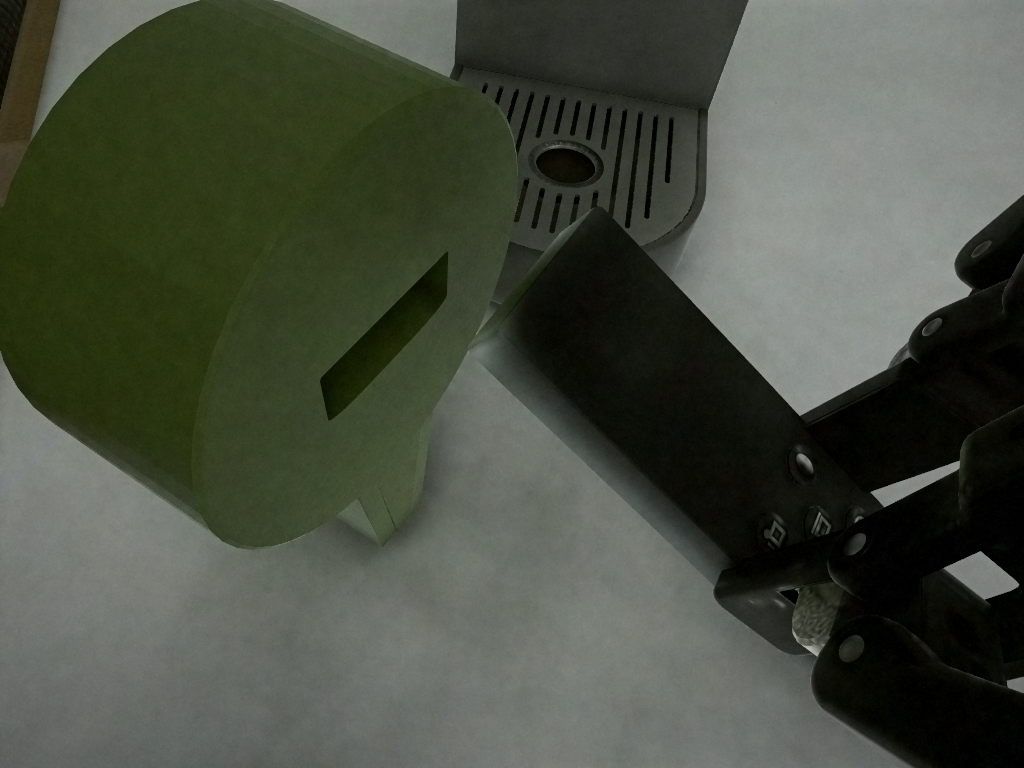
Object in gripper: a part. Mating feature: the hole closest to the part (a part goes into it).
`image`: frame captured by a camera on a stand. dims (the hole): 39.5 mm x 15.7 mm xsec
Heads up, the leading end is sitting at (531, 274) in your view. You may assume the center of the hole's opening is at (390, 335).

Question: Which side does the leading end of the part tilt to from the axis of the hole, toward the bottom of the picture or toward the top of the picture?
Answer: up
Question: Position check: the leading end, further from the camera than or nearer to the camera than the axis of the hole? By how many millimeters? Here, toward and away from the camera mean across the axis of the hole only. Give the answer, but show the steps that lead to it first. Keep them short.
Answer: Leading end at (531, 274), hole at (390, 335)
Gap along the axis ≈ 18.2 mm
Pushed straight in, it lands at (454, 235)
Its miss has a component of 9.7 px further from the camera
Scale that way ≈ 2.04 px/mm
Offset = 9.7 / 2.04 = 4.8 mm
Answer: further, 4.8 mm
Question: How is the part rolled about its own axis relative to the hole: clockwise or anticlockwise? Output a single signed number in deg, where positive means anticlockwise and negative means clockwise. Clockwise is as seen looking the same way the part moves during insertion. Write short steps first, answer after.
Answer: Across its leading end, its midline runs from (477, 341) to (578, 216)
Matched to the hole, that would run from (479, 339) to (575, 218)
So it's rolled about 3° anticlockwise
Answer: 3
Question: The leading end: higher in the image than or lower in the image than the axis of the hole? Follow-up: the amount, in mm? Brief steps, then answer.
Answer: Leading end at (531, 274), hole at (390, 335)
Gap along the axis ≈ 18.2 mm
Pushed straight in, it lands at (454, 235)
Its miss has a component of 118.7 px toward the top of the picture
Scale that way ≈ 5.01 px/mm
Offset = 118.7 / 5.01 = 23.7 mm
Answer: higher, 23.7 mm
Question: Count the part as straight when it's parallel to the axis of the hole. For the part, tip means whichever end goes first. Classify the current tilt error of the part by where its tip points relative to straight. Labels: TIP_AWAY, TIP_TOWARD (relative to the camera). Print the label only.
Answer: TIP_TOWARD
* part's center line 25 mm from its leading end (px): (616, 361)
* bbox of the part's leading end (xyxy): [460, 201, 598, 351]
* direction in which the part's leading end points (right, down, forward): [-0.70, -0.68, -0.22]
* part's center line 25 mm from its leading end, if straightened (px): (644, 333)
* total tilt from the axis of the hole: 30°
